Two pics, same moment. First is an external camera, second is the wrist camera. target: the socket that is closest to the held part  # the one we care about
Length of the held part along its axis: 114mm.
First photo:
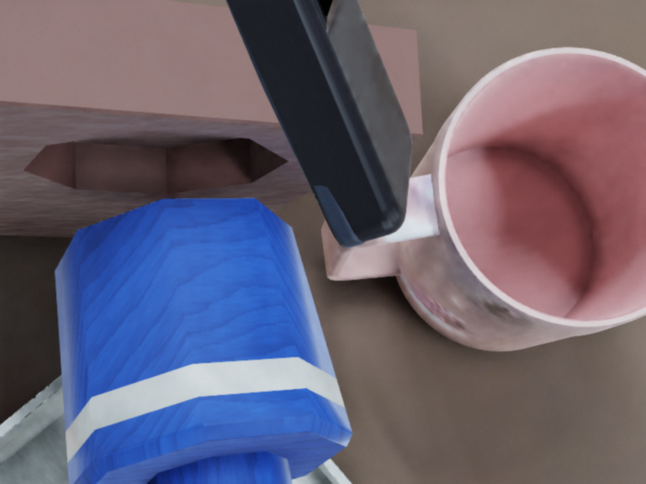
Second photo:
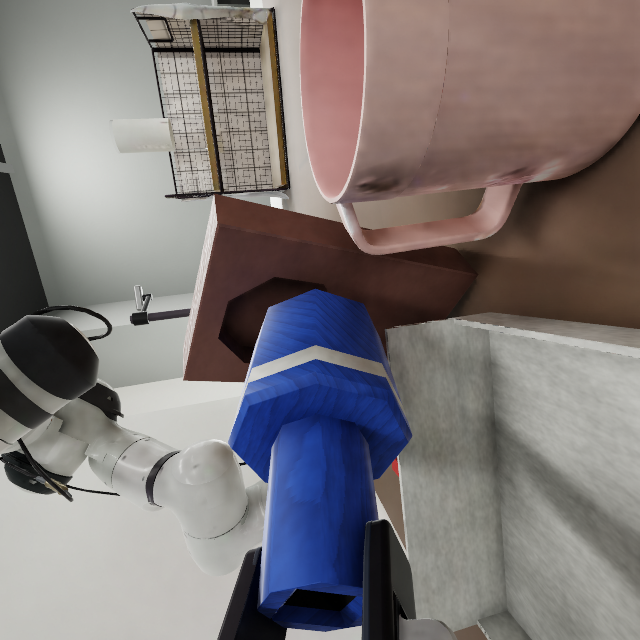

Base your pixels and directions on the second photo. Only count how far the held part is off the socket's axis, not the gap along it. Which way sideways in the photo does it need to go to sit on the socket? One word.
left
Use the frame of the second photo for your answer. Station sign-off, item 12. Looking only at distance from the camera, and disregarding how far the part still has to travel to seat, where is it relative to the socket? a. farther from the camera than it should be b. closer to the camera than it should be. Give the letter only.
b
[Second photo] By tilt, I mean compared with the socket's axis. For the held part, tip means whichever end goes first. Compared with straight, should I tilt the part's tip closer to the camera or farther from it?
Closer to the camera.
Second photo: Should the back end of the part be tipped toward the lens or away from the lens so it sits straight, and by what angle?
Away from the lens, 11°
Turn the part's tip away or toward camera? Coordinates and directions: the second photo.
toward
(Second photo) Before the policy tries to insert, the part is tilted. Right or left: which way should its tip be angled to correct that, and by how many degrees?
Left, 11 degrees
